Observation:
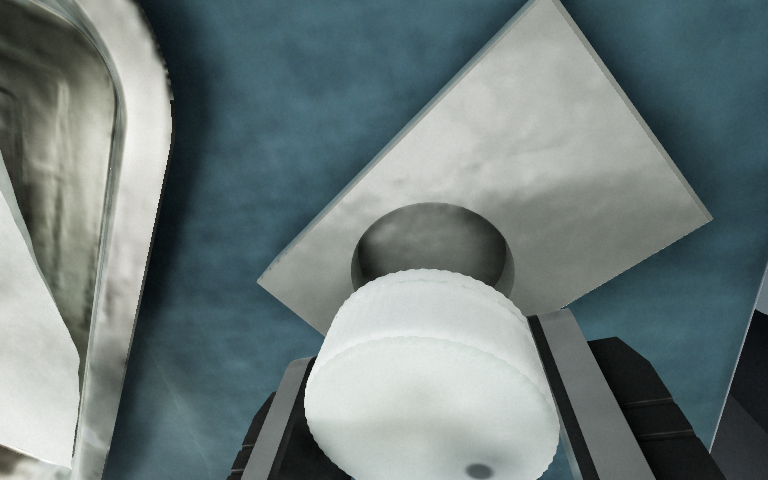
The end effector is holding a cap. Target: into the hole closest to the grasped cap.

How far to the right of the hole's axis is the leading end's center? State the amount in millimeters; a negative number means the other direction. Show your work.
Leading end at [429, 354], hole at [430, 278]
Gap along the axis ≈ 23.3 mm
Pushed straight in, it lands at [428, 288]
Its miss has a component of 1.7 px to the left
Scale that way ≈ 3.87 px/mm
Offset = 1.7 / 3.87 = 0.4 mm
=> -0.4

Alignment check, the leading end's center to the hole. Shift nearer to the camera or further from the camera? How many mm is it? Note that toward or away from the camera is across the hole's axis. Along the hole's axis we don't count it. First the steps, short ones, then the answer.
Leading end at [429, 354], hole at [430, 278]
Gap along the axis ≈ 23.3 mm
Pushed straight in, it lands at [428, 288]
Its miss has a component of 10.5 px further from the camera
Scale that way ≈ 3.22 px/mm
Offset = 10.5 / 3.22 = 3.3 mm
=> 3.3 mm nearer

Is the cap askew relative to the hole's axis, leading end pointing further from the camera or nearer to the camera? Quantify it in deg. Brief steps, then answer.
If it were straight, the cap would be seen about 45° from end-on
It's seen about 44° from end-on
Its rear end leans 45 - 44 = 1° nearer to the camera, so its leading end points further from the camera
=> 1 deg further

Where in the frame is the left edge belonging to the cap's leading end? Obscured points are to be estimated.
[332, 347]

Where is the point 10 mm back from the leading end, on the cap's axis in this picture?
[426, 395]

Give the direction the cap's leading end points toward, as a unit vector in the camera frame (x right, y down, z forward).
[0.16, -0.44, 0.88]

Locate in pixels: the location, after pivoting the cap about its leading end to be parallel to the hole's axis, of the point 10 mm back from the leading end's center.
[429, 395]
